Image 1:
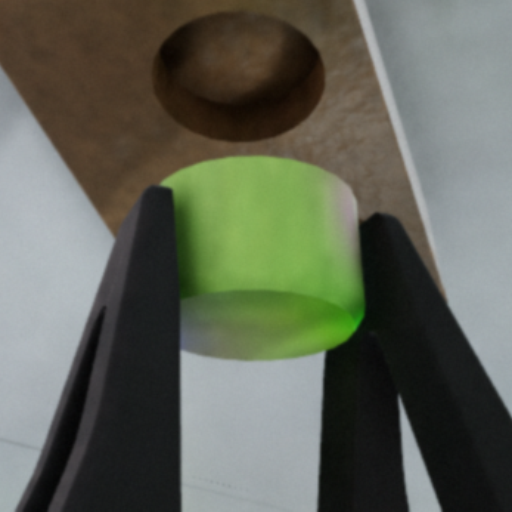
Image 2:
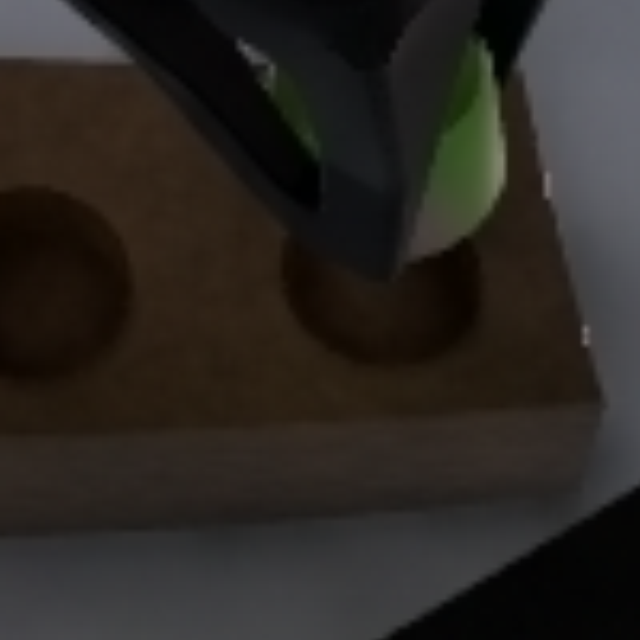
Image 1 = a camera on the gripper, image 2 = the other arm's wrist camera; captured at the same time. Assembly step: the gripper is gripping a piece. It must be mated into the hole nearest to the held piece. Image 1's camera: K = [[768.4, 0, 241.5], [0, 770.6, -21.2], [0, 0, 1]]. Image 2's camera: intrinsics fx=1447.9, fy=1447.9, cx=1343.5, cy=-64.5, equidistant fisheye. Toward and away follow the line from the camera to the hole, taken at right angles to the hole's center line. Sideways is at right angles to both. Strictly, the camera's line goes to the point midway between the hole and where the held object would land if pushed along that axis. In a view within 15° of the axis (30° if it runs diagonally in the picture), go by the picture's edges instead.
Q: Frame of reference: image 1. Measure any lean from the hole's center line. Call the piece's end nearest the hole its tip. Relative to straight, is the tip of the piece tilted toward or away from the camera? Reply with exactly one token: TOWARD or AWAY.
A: TOWARD
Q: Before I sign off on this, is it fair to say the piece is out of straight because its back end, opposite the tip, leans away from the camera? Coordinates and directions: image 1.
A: Yes
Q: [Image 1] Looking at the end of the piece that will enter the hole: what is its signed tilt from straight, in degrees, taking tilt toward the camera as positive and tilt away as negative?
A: 13°
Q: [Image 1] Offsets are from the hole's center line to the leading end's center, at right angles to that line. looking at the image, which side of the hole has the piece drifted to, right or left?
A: right
